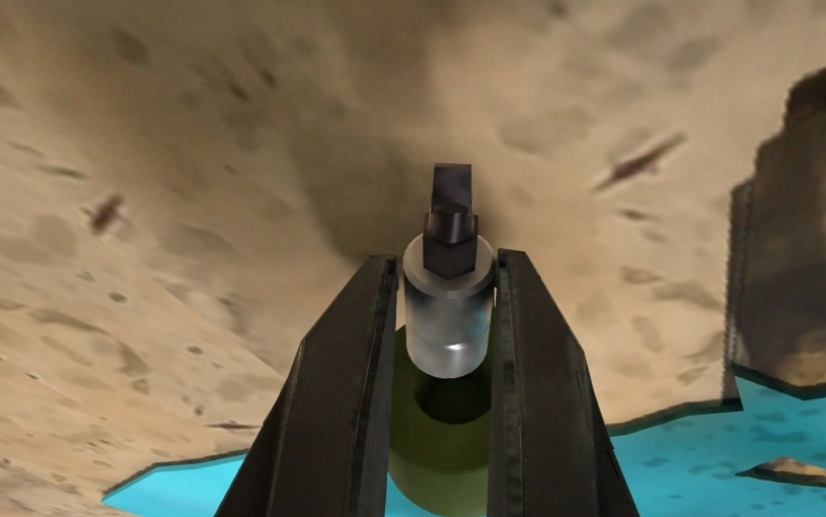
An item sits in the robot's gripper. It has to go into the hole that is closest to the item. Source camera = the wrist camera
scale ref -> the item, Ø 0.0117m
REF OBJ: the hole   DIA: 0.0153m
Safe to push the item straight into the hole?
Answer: Not yet. Swing the item's back end 4.5° to the left, pivoting on its leading end. Move the item 5.0 mm away from the viewer. Then push it straight in.
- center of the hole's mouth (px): [455, 382]
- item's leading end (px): [446, 345]
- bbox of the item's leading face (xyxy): [406, 312, 487, 380]
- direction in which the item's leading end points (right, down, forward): [0.01, 0.67, 0.74]
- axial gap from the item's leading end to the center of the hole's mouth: 20.8 mm
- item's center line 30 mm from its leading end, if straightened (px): [431, 203]
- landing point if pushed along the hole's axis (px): [454, 409]
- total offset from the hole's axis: 5.1 mm
